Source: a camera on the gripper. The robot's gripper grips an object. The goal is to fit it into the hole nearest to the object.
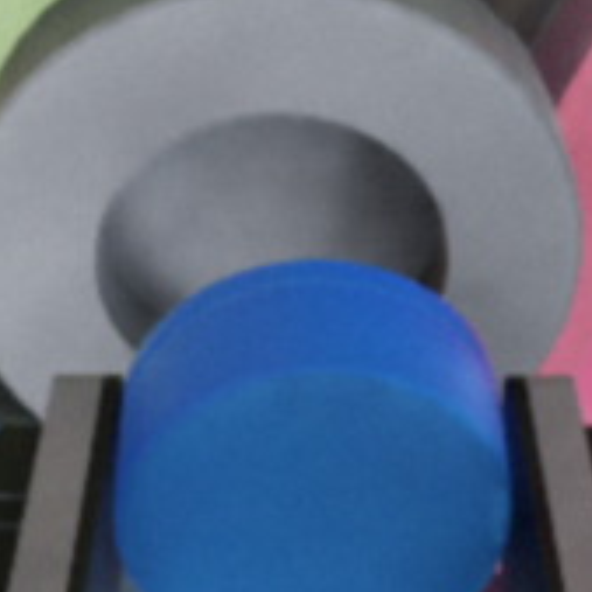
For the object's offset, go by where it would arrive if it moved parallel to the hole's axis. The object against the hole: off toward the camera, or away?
toward the camera
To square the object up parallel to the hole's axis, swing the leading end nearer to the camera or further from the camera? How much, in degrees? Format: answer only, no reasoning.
0°
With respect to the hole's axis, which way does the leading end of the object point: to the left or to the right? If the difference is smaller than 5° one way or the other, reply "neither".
neither
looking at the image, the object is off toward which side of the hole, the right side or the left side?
the right side
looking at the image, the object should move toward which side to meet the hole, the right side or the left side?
the left side
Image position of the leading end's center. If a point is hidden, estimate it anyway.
[311, 409]
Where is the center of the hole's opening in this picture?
[273, 265]
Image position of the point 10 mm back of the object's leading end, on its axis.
[313, 471]
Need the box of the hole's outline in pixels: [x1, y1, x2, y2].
[94, 113, 448, 403]
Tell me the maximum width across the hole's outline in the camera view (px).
354
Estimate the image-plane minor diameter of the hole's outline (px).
290
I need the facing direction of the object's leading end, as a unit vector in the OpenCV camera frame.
[-0.08, -0.50, 0.86]
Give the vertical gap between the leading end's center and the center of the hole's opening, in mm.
30.3
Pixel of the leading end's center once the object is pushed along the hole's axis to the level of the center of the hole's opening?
[306, 250]
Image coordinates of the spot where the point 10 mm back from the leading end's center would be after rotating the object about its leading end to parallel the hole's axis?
[314, 471]
